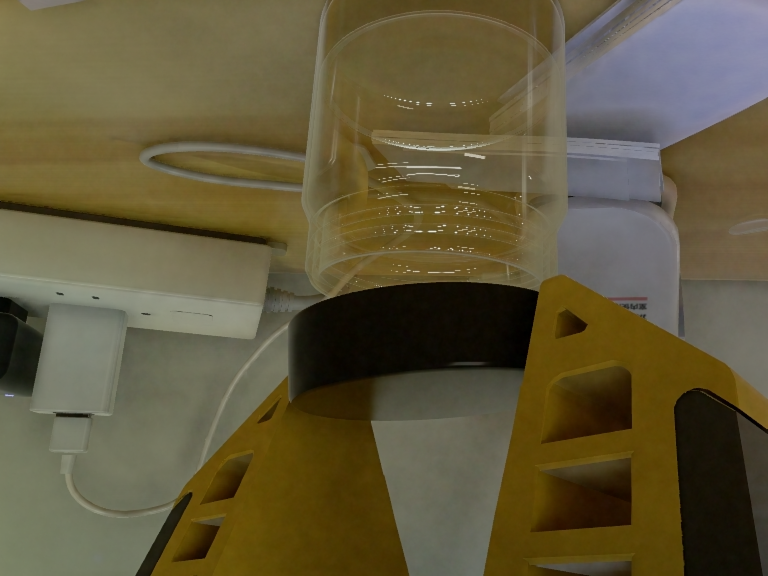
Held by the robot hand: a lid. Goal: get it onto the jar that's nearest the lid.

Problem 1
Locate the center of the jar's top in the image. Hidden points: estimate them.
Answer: [428, 289]
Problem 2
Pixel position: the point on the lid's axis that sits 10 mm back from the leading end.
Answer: [431, 378]
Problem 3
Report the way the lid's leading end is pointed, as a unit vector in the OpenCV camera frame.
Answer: [-0.06, -0.94, 0.34]
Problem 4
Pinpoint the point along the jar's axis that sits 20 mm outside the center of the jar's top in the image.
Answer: [423, 399]
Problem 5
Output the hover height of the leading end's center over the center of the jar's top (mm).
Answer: 6.5
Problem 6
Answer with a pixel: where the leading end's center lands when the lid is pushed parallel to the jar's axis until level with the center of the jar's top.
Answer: [428, 288]
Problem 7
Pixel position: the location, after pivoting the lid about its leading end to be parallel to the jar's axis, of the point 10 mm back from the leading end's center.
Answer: [424, 379]
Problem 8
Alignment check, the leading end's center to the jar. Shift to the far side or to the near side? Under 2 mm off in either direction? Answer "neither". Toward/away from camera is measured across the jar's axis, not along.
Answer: neither
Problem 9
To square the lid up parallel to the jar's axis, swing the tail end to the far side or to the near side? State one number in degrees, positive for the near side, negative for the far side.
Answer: -3
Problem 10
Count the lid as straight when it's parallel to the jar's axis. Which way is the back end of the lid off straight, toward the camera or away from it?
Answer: Toward the camera, by 3°.
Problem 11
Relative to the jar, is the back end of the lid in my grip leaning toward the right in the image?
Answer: Yes
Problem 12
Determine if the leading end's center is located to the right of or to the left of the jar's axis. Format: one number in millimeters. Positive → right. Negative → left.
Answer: -0.1
